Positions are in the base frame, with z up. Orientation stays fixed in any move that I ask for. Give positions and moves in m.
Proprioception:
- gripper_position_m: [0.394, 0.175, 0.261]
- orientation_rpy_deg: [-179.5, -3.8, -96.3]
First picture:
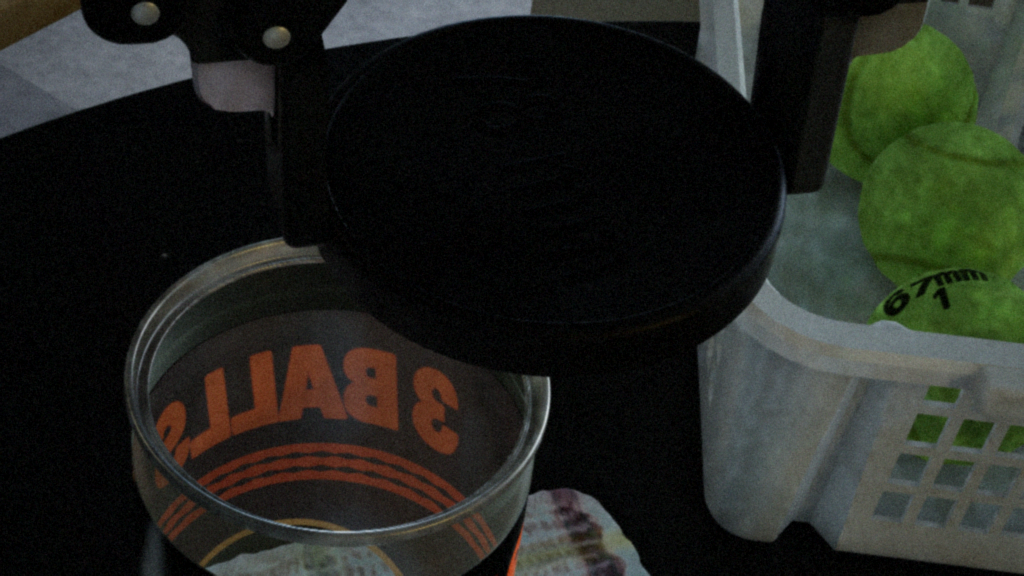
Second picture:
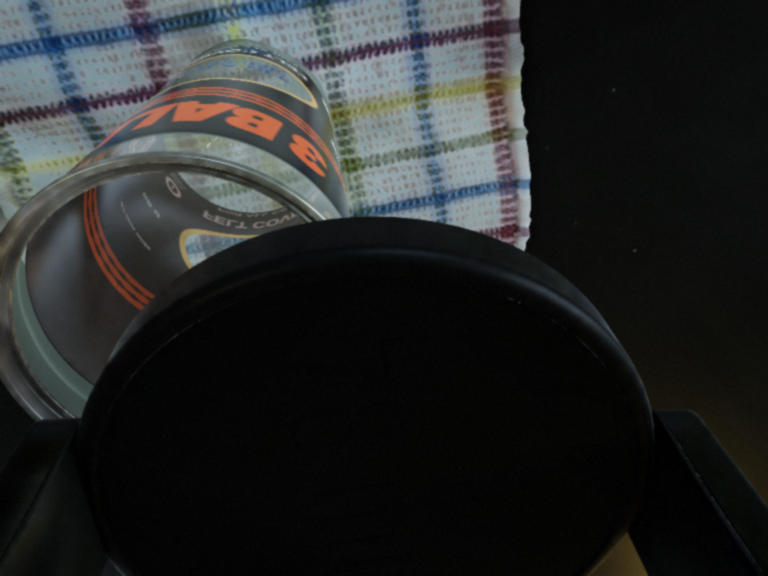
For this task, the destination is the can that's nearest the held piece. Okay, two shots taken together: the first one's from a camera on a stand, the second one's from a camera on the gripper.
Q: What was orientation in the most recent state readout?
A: [-179.5, -3.8, -96.3]
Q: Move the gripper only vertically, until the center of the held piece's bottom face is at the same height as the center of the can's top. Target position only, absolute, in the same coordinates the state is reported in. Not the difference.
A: [0.394, 0.175, 0.224]
